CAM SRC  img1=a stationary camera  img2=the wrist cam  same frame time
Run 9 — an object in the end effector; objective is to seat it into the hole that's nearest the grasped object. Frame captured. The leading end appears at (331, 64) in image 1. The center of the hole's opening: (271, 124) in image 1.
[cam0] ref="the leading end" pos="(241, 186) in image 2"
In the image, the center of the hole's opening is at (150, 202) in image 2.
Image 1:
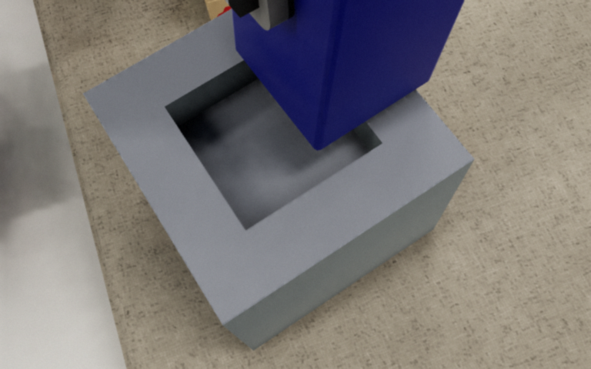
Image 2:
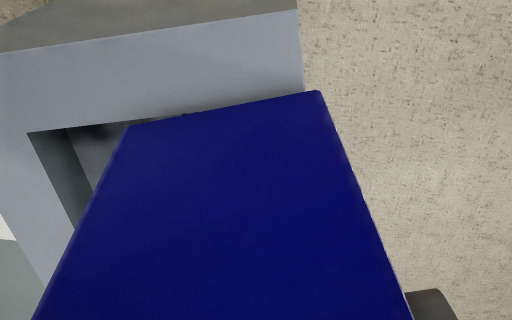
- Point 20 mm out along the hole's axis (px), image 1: (265, 93)
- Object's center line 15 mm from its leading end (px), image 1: (336, 35)
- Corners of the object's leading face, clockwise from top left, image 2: (123, 124), (321, 86), (339, 237), (180, 263)
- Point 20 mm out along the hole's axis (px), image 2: (126, 256)
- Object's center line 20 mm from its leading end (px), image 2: (241, 243)
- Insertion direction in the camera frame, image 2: [0.05, -0.53, 0.84]
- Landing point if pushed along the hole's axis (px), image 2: (242, 177)
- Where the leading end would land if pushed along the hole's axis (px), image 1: (331, 70)

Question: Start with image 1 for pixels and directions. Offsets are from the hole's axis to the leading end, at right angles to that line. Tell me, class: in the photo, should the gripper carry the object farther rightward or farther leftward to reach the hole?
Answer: It should carry it farther leftward.

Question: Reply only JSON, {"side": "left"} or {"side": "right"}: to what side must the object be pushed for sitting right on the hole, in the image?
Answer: {"side": "left"}

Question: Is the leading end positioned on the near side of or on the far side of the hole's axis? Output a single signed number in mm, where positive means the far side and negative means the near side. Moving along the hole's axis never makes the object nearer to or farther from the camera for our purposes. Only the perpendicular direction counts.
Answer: 17.4

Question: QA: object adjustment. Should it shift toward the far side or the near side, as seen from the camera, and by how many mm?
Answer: Near side, 17.4 mm

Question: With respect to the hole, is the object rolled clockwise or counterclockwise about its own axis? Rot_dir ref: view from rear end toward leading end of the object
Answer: Counterclockwise

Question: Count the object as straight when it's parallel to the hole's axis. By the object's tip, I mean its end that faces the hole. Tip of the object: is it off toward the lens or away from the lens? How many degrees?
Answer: Toward the lens, 2°

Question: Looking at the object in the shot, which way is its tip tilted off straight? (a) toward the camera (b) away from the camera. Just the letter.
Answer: a

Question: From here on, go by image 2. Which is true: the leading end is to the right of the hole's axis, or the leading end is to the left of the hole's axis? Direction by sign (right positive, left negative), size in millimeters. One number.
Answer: 21.2

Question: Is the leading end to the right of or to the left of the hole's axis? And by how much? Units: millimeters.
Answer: 21.2 mm right
